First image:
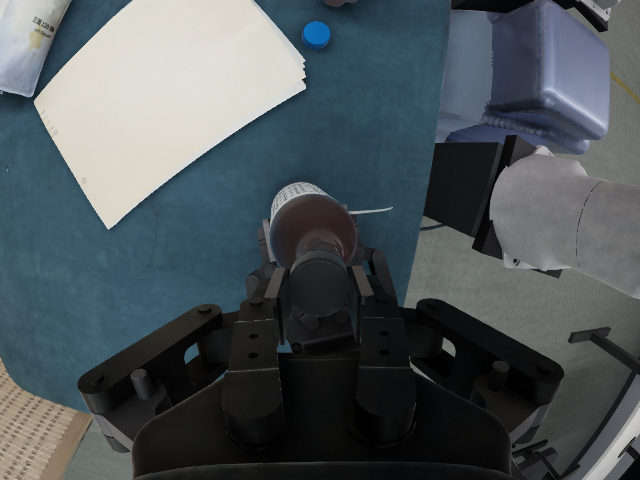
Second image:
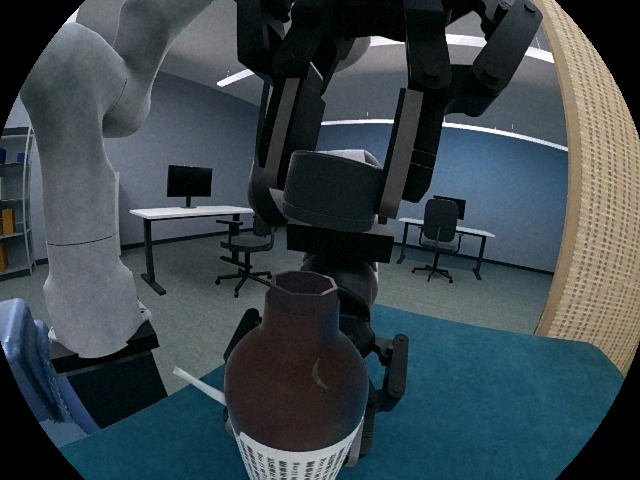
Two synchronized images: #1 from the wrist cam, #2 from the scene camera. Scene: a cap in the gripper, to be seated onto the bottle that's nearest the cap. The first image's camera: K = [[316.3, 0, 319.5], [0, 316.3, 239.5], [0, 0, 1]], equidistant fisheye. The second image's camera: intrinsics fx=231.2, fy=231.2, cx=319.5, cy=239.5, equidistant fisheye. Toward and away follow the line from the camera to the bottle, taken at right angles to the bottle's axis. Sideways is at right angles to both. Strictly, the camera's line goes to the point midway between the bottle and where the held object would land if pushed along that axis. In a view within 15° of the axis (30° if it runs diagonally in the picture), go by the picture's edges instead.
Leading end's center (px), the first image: (319, 276)
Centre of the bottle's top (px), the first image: (324, 261)
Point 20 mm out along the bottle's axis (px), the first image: (330, 273)
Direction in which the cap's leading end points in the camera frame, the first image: [0.00, -0.19, 0.98]
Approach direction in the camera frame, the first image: [-0.14, -0.26, 0.95]
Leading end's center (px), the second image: (326, 217)
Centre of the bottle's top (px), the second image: (303, 281)
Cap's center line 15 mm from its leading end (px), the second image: (336, 171)
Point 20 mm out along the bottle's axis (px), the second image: (307, 224)
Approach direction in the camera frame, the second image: [-0.09, 0.98, 0.19]
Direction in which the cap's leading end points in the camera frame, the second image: [-0.20, 0.93, 0.30]
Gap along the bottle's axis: 23 mm
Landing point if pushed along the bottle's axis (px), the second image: (320, 285)
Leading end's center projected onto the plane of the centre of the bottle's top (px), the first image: (313, 261)
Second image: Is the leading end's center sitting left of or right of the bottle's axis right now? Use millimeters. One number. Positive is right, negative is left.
6
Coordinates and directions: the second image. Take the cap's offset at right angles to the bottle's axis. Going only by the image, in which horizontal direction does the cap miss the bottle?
Rightward
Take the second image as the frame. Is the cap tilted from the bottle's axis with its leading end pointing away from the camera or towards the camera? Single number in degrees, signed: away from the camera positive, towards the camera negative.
7
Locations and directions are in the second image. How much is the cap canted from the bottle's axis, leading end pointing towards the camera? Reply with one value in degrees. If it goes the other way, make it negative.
-7
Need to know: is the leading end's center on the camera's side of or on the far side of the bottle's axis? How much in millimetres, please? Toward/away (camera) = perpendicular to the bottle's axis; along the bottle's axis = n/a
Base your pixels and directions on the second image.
Camera's side, 2 mm
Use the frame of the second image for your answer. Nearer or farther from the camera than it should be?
nearer
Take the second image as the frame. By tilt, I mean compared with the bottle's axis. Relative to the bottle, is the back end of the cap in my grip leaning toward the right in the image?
Yes
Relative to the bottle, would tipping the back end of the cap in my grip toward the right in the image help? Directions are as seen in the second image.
No
